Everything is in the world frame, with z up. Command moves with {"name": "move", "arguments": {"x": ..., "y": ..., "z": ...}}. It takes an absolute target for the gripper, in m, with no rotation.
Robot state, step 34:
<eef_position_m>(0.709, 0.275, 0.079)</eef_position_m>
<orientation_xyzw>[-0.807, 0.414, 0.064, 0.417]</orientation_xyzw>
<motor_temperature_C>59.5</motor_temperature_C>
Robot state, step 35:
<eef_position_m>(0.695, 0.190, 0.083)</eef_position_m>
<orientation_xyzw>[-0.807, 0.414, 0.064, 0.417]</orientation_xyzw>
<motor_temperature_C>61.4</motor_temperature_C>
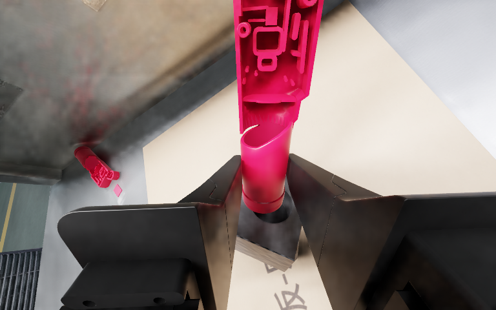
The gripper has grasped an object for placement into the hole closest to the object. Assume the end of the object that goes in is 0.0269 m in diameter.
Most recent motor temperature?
61.4 C
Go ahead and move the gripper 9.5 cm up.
{"name": "move", "arguments": {"x": 0.695, "y": 0.190, "z": 0.178}}
